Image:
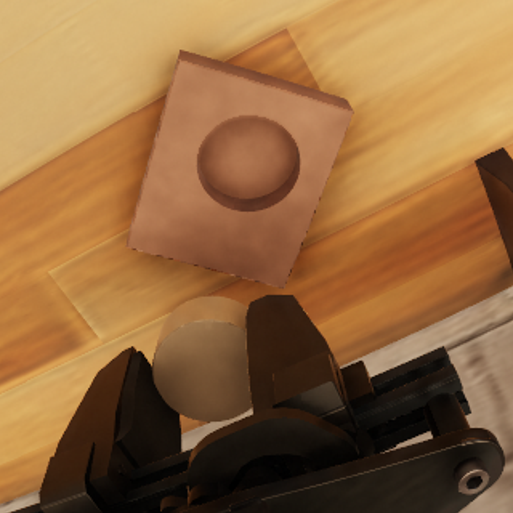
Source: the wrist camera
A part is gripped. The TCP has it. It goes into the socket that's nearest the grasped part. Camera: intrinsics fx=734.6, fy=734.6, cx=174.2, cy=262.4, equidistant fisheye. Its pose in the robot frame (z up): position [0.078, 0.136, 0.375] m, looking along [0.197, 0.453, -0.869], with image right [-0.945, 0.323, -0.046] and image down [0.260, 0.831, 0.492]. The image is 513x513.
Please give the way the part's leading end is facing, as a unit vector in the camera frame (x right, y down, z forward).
[0.09, -0.34, 0.94]

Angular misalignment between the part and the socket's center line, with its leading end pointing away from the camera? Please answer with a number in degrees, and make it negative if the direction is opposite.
10

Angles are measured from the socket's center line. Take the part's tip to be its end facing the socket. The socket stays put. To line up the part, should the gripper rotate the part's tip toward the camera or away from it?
Rotate the tip 10° toward the camera.

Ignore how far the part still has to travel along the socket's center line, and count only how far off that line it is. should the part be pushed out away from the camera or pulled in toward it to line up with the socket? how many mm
pulled in toward the camera, 33.5 mm

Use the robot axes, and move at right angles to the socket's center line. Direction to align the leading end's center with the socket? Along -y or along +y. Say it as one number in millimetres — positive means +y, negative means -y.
-29.7

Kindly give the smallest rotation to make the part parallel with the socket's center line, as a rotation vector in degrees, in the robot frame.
[-10, 0, 0]

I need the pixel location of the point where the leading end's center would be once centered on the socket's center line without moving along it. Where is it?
(255, 221)

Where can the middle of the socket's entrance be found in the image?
(248, 164)

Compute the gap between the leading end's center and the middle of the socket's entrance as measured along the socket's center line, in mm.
33.9

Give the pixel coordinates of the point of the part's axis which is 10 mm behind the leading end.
(211, 364)

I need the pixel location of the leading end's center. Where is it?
(213, 345)

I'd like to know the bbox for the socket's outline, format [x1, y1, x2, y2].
[196, 115, 300, 211]

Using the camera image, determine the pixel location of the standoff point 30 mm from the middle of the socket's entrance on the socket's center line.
(254, 213)

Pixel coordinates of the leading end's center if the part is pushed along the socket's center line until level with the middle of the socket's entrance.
(213, 275)

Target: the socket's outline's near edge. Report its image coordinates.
(246, 115)

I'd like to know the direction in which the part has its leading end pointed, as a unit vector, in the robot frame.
[0.01, 0.17, -0.99]

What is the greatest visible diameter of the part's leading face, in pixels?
109

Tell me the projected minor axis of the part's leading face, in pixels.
97

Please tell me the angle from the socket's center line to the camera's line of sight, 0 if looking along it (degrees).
22
